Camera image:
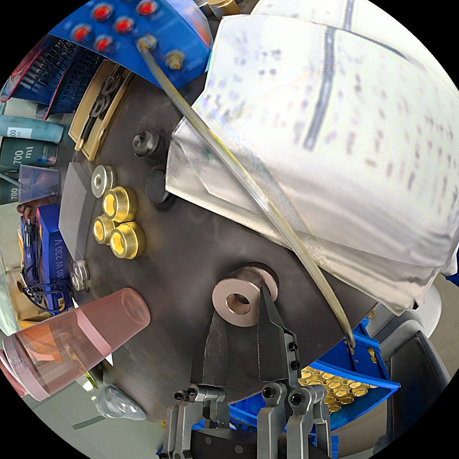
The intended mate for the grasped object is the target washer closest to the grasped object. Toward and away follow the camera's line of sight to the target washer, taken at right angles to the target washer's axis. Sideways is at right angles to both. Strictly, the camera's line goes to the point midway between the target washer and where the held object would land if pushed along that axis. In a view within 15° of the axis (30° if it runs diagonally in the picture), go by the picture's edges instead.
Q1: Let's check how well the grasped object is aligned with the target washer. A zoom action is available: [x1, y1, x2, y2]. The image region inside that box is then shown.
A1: [180, 240, 280, 340]
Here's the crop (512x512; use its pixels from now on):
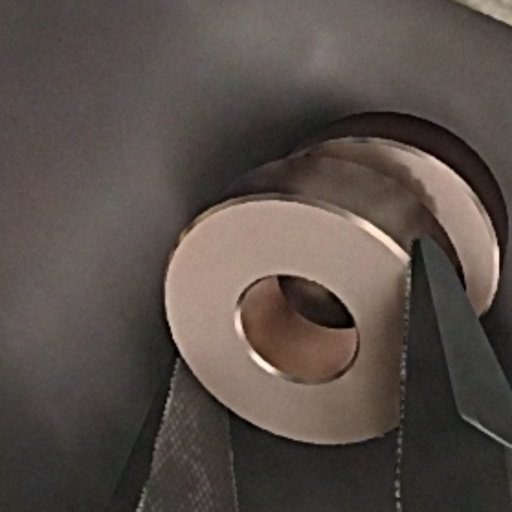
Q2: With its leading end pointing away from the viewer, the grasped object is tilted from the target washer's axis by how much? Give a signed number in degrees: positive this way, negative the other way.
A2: -3.1
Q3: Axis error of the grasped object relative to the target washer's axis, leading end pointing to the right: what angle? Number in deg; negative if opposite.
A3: 1.2
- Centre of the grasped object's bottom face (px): (330, 281)
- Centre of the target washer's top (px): (368, 260)
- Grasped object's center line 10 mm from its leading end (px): (305, 317)
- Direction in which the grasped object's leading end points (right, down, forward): [0.40, -0.18, 0.90]
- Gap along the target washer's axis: 10.4 mm
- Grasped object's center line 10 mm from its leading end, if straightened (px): (308, 315)
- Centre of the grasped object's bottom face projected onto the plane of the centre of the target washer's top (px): (349, 250)
